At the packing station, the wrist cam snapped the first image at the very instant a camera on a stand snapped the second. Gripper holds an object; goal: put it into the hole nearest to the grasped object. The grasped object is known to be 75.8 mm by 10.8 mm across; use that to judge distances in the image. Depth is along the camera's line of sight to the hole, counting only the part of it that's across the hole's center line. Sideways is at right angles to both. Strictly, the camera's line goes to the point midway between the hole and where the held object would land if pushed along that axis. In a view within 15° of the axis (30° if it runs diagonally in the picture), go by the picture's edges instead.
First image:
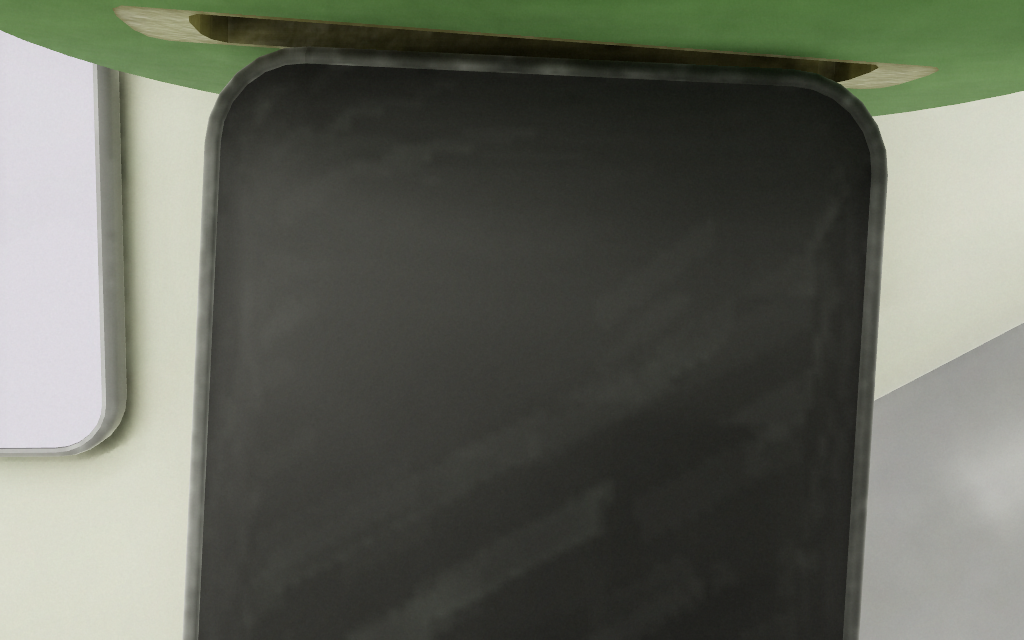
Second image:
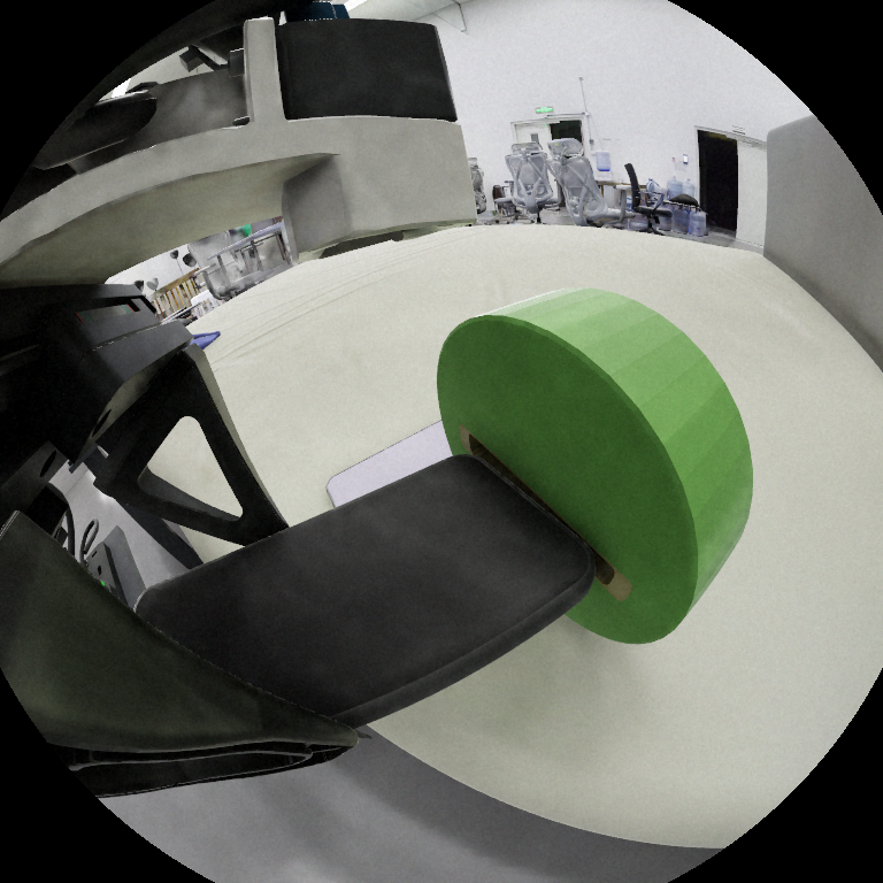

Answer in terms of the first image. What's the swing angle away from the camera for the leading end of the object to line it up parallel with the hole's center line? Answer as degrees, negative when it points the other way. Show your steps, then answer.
Leading end at (548, 64)
50 mm back along its center line: (524, 499)
If it were straight, that would be at (530, 490)
The difference has a component of 10.0 px toward the camera
At about 2.64 px/mm, that's 10.0 / 2.64 = 3.8 mm
Its tail end leans asin(3.8 / 50) = 4° that way, so its leading end points away from the camera
Final answer: -4
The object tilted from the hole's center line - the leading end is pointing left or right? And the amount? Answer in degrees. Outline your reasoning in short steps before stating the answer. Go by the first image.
Leading end at (548, 64)
50 mm back along its center line: (524, 499)
If it were straight, that would be at (530, 490)
The difference has a component of 5.2 px left
At about 8.49 px/mm, that's 5.2 / 8.49 = 0.6 mm
Its tail end leans asin(0.6 / 50) = 1° that way, so its leading end points right
Final answer: Right, 1°
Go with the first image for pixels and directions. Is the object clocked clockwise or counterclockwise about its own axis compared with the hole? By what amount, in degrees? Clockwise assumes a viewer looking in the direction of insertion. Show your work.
Across its leading end, its midline runs from (272, 51) to (827, 77)
Matched to the hole, that would run from (260, 36) to (808, 89)
So it's rolled about 9° counterclockwise
Final answer: Counterclockwise, 9°
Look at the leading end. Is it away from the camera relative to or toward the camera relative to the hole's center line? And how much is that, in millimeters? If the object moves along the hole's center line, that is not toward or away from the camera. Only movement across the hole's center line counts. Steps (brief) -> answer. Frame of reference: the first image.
The first image: leading end at (548, 64), hole at (547, 53)
The second image: leading end at (529, 503), hole at (531, 501)
Let g be the gap along the axis, d the offset away from the first image's camera, and s the offset to the right in the first image
s ≈ 0.2 mm
In the first image it looks 1.2 mm out along the axis: 0.97 g + 0.22 d = 1.2
In the second image it looks 0.1 mm across the axis (down is positive): 0.62 d + 0.78 s = 0.1
Solving: g = 1.3 mm, d = -0.1 mm
Final answer: Toward, 0.1 mm
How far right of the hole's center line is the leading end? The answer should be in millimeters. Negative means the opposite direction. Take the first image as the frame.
0.2
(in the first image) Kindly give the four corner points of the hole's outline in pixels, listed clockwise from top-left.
(180, 12), (888, 65), (833, 85), (207, 41)
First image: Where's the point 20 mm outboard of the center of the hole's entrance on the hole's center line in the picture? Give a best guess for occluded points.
(539, 229)
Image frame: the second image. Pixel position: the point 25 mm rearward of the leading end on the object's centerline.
(466, 538)
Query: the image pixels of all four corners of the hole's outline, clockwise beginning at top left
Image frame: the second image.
(467, 431), (616, 571), (607, 587), (470, 452)
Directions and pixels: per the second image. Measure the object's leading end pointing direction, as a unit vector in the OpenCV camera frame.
[0.87, -0.38, 0.31]
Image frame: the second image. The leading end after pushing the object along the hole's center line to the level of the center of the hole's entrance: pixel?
(531, 501)
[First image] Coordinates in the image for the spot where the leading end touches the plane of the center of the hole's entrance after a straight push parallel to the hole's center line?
(548, 53)
